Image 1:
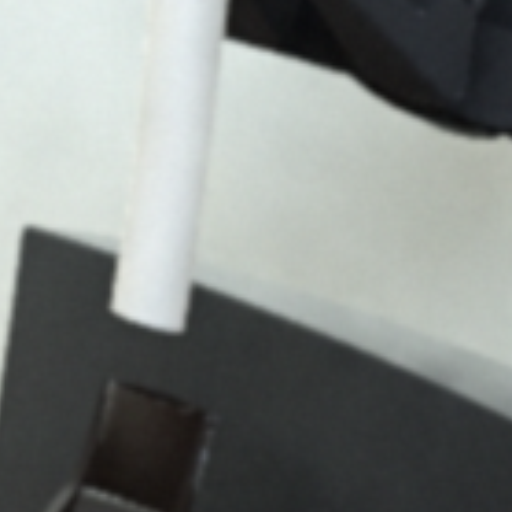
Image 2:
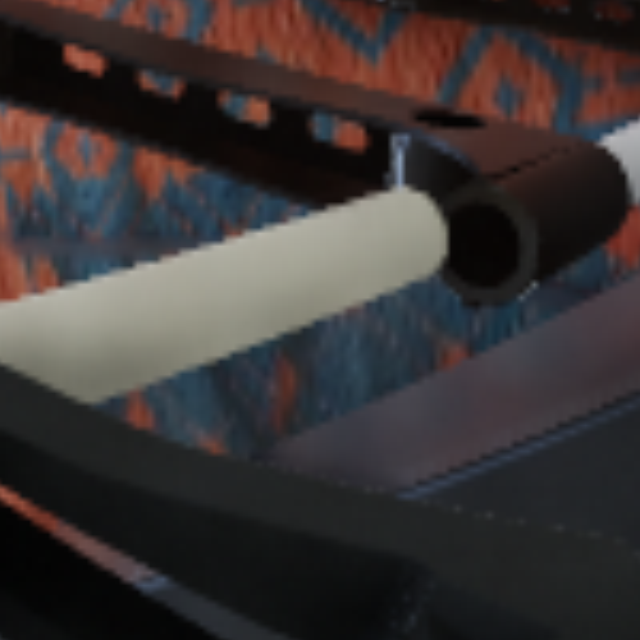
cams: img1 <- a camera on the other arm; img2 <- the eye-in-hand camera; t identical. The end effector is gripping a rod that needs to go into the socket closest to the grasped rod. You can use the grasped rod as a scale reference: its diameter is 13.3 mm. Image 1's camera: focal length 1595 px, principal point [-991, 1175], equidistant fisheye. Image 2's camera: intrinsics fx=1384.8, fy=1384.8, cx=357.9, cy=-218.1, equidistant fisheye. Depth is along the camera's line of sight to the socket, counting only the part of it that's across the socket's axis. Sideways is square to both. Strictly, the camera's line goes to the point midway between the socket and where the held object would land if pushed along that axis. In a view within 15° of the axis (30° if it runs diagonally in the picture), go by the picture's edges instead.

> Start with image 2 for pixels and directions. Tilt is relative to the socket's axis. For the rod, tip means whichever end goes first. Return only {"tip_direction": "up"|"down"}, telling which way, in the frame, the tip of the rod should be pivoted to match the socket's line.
{"tip_direction": "up"}
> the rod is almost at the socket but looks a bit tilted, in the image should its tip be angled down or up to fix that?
its tip should be angled up.
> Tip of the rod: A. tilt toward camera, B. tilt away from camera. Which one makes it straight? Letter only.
B
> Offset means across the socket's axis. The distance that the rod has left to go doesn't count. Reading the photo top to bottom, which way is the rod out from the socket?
Toward the top
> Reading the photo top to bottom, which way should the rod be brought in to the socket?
Toward the bottom
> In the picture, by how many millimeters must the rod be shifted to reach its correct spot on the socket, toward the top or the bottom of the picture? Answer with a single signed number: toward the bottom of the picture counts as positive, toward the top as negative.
+6.1 mm
